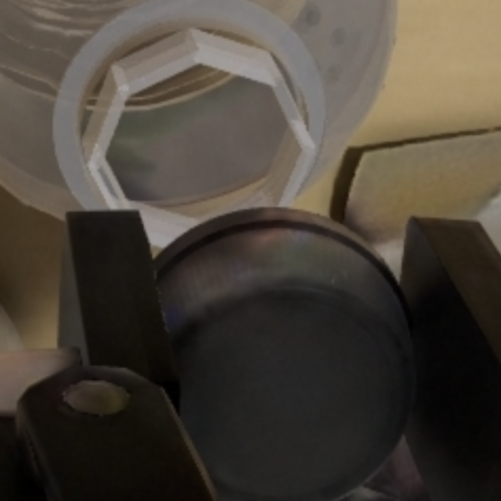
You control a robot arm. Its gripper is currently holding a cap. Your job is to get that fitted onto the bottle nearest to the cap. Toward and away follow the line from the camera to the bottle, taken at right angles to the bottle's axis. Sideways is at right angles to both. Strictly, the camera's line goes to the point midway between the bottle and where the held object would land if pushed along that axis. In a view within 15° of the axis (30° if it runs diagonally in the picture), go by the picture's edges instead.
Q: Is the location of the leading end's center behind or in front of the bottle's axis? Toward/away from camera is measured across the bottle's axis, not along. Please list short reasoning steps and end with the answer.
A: Leading end at [263, 343], bottle at [201, 157]
Gap along the axis ≈ 17.2 mm
Pushed straight on, it lands at [235, 263]
Its miss has a component of 111.4 px away from the viewer
Scale that way ≈ 8.17 px/mm
Offset = 111.4 / 8.17 = 13.6 mm
Answer: behind
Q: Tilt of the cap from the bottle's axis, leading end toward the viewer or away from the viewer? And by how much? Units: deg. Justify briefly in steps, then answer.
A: Leading end at [263, 343]
10 mm back along its center line: [280, 393]
If it were straight, that would be at [282, 397]
The difference has a component of 4.0 px toward the viewer
At about 8.94 px/mm, that's 4.0 / 8.94 = 0.4 mm
Its back end leans asin(0.4 / 10) = 2° that way, so its leading end points away from the viewer
Answer: away, 2°
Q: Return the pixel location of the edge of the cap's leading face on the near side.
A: [218, 215]
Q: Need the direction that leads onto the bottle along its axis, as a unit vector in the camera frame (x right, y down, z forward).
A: [-0.03, -0.35, 0.94]
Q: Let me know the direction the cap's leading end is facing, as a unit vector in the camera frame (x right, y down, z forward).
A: [-0.01, -0.31, 0.95]
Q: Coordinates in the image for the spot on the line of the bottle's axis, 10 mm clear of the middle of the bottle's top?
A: [215, 197]
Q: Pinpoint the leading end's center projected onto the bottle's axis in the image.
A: [227, 229]
